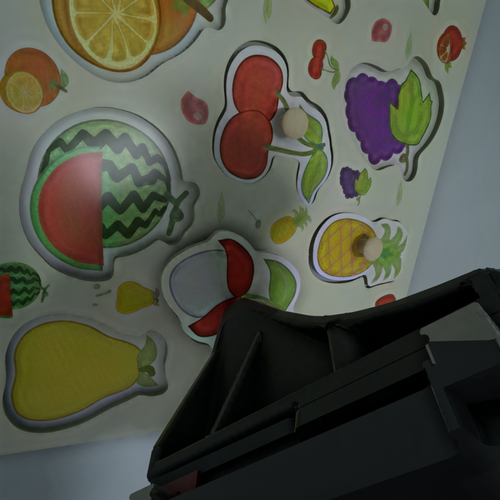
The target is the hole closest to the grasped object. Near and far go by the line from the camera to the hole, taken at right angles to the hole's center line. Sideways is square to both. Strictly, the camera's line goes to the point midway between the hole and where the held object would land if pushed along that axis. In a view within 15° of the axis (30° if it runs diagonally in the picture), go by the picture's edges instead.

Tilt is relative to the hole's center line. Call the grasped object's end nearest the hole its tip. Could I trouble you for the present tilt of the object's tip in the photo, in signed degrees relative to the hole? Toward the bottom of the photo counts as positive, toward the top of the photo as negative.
-4°

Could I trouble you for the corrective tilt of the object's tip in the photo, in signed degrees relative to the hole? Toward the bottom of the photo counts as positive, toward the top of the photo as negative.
+4°

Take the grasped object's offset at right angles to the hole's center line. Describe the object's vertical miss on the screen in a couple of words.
Too far up

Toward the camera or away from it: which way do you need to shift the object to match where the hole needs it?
Away

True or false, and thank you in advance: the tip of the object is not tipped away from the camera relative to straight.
False

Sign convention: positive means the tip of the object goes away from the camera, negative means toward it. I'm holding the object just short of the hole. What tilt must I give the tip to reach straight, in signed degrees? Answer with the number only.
-6
